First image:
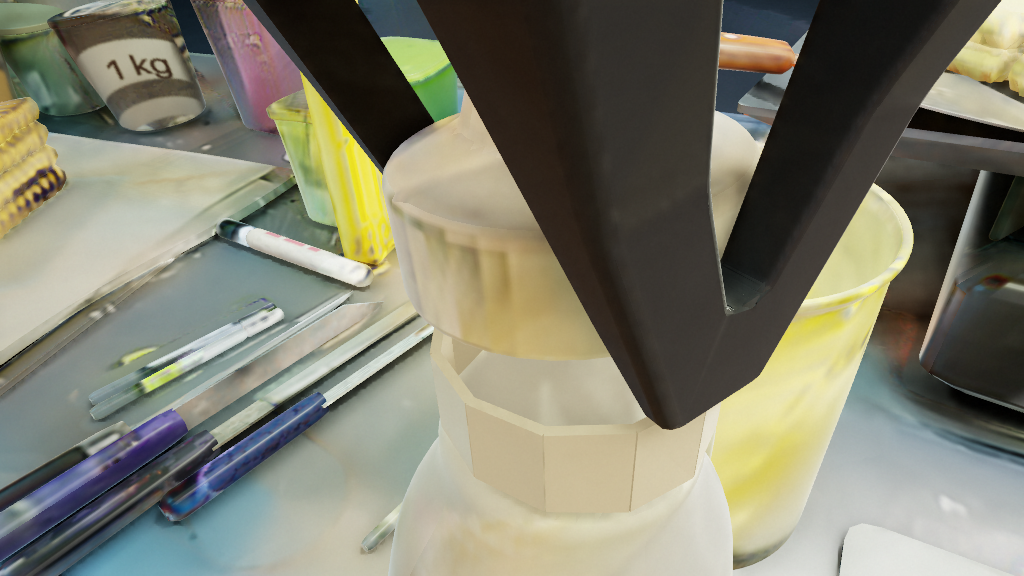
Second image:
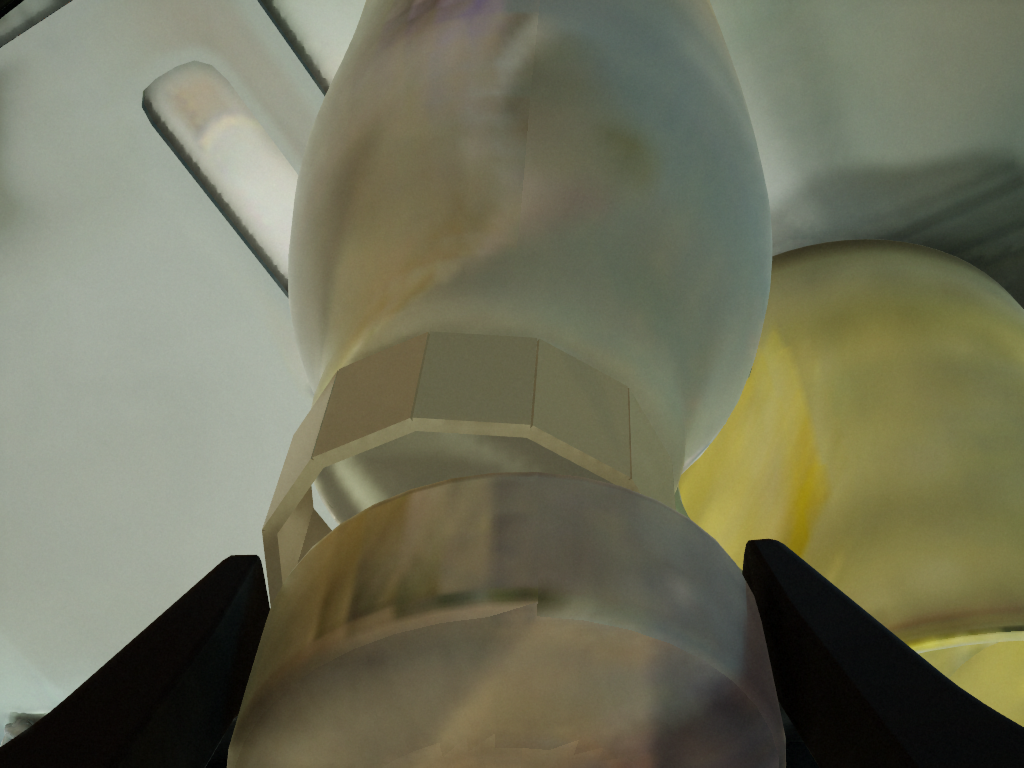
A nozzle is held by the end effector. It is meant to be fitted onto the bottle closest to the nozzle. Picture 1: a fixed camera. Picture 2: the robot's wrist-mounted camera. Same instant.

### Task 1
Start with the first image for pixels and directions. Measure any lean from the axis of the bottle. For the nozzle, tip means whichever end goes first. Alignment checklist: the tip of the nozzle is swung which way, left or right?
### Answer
right

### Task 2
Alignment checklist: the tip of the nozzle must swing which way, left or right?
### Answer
left

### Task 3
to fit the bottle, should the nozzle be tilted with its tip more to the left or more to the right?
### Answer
left

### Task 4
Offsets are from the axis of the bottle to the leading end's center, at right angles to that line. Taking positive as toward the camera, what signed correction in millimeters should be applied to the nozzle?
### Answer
+4.7 mm

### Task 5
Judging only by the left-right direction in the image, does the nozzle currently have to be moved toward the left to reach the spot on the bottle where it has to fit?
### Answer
No

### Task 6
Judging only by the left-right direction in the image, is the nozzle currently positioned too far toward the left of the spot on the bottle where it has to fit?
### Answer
Yes

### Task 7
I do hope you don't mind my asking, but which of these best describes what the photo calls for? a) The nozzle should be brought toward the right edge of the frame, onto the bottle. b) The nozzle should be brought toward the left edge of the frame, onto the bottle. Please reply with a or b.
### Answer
a

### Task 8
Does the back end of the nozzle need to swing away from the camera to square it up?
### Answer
No
